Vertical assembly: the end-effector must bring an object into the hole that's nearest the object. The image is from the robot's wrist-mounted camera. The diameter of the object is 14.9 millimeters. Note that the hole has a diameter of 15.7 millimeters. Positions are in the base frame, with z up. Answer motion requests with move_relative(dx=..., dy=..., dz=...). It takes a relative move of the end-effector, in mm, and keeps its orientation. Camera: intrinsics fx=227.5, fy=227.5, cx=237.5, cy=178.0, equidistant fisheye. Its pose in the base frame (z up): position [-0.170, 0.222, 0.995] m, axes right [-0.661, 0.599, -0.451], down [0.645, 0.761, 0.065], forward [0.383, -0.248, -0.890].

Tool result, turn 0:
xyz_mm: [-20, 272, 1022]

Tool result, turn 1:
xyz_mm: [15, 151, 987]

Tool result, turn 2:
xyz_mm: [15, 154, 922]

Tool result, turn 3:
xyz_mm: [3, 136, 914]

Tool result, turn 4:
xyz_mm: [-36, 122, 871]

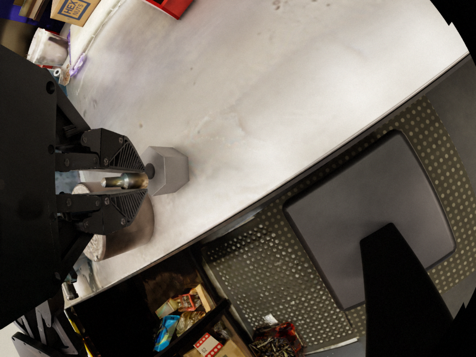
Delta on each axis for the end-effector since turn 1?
[-51, -29, -116]
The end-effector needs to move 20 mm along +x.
move_relative(dx=20, dy=0, dz=0)
